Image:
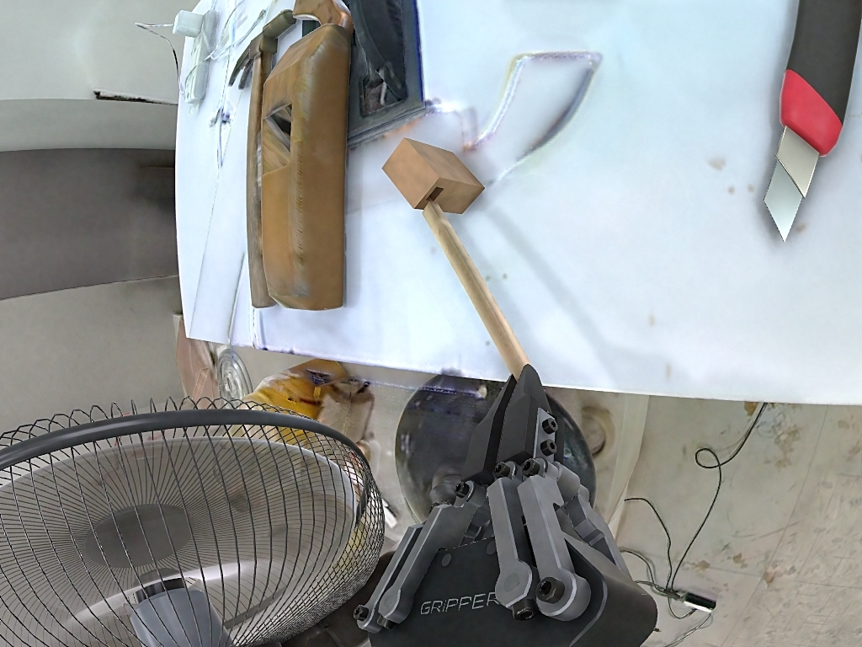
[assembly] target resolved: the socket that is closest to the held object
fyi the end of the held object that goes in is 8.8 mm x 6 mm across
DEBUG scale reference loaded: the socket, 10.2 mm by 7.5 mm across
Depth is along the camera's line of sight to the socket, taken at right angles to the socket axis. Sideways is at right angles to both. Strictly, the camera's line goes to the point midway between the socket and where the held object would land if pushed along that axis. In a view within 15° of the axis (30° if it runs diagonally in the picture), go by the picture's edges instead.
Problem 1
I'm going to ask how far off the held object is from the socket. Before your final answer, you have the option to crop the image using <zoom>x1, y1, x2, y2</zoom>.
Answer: <zoom>400, 180, 500, 280</zoom>
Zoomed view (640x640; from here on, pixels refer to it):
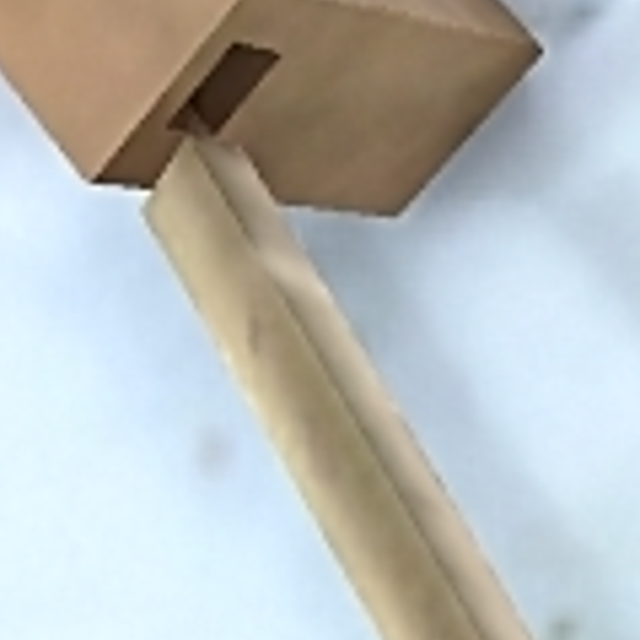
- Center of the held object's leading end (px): [188, 176]
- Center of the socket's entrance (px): [224, 90]
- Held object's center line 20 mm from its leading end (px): [289, 347]
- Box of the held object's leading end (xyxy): [137, 136, 240, 214]
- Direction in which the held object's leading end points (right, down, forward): [-0.41, -0.83, 0.37]
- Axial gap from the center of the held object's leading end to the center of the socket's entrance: 3.7 mm
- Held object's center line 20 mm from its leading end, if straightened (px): [320, 345]
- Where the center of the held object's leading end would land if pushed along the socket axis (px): [165, 146]
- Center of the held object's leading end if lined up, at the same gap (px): [248, 119]

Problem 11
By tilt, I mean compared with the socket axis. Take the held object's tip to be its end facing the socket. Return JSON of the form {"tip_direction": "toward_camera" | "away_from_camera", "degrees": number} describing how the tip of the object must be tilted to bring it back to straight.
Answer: {"tip_direction": "toward_camera", "degrees": 8}

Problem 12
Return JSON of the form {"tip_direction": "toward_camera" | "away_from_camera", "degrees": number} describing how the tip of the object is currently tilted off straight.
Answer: {"tip_direction": "away_from_camera", "degrees": 8}

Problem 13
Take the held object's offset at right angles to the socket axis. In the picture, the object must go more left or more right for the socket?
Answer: More right

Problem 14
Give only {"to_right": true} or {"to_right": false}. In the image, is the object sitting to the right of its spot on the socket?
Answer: {"to_right": false}

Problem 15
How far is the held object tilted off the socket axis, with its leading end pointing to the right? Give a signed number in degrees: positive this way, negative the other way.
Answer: 6

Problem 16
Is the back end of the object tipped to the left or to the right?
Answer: left

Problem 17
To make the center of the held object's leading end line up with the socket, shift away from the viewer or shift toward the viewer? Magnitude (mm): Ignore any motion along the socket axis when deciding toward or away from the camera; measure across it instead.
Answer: 1.4 mm toward
